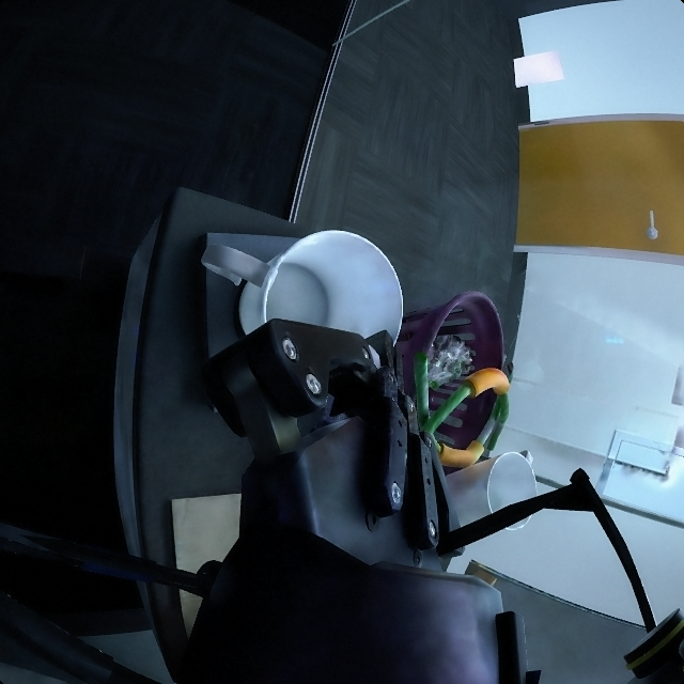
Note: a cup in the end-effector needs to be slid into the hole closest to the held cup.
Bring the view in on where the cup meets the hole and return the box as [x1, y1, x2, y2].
[160, 180, 400, 420]
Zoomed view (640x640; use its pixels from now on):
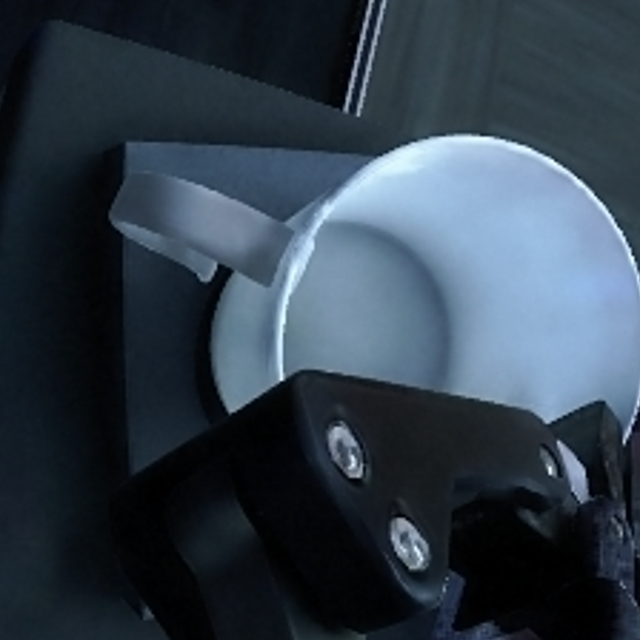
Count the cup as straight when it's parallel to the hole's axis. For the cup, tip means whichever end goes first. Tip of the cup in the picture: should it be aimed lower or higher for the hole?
higher
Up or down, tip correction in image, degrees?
Up 2°
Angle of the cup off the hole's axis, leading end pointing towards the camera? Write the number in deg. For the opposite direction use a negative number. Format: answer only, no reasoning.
-12
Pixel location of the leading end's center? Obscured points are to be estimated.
(331, 344)
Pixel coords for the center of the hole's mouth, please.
(310, 354)
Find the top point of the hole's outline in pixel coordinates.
(333, 230)
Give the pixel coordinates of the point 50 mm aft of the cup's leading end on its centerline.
(409, 345)
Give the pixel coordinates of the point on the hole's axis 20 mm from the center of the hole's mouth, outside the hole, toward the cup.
(349, 361)
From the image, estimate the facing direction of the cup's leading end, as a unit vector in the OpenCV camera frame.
[-0.48, -0.10, 0.87]
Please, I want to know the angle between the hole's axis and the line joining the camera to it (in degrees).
29°
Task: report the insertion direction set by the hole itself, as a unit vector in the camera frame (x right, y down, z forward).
[-0.64, -0.16, 0.75]
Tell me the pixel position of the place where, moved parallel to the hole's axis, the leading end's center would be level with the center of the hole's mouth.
(313, 341)
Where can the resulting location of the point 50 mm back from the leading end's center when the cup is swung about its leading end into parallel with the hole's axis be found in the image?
(449, 362)
